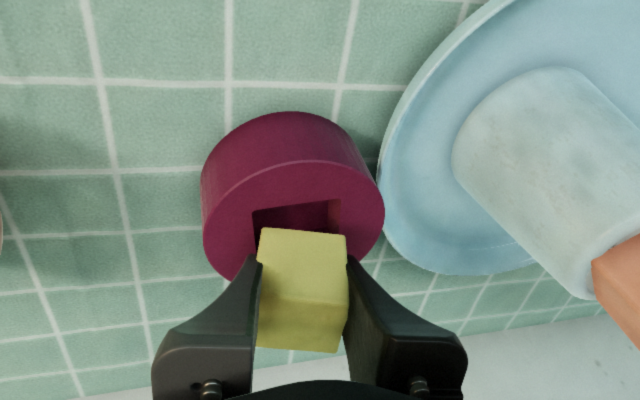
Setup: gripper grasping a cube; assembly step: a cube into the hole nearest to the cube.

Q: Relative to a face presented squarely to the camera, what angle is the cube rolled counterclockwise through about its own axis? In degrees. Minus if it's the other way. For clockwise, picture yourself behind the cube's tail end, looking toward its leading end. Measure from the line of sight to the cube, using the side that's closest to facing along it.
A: -1.7

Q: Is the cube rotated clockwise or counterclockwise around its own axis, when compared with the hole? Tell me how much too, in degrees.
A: clockwise, 5.2°

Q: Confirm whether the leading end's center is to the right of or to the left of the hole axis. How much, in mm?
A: left, 1.6 mm

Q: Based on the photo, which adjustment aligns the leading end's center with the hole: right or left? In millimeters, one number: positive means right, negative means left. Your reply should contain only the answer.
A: 1.6

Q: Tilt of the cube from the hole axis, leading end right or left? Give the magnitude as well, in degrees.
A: right, 14.2°

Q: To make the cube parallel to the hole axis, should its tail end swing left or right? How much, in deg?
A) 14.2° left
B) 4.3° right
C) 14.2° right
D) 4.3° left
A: C

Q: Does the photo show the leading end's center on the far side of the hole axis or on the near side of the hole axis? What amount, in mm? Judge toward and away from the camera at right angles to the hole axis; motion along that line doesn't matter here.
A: far side, 6.9 mm

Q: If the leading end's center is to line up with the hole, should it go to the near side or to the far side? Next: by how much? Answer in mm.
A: near side, 6.9 mm

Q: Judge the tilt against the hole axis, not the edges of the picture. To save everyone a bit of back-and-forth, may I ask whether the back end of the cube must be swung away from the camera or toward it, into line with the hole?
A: Away

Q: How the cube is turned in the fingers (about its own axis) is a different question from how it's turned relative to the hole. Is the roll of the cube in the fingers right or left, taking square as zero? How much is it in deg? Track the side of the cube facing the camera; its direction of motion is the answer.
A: left, 0.8°

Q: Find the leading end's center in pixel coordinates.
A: [300, 259]

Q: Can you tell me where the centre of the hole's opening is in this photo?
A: [297, 235]

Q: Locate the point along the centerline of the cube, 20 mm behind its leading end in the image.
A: [297, 297]

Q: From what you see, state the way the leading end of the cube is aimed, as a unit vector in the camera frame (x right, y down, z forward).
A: [0.02, -0.65, 0.76]

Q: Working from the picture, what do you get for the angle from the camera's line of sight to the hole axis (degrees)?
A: 47.4°

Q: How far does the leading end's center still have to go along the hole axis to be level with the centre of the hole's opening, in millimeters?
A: 7.5 mm

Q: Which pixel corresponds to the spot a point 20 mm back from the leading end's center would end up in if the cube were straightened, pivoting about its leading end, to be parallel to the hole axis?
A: [310, 297]

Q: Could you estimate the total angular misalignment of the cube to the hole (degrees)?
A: 14.8°
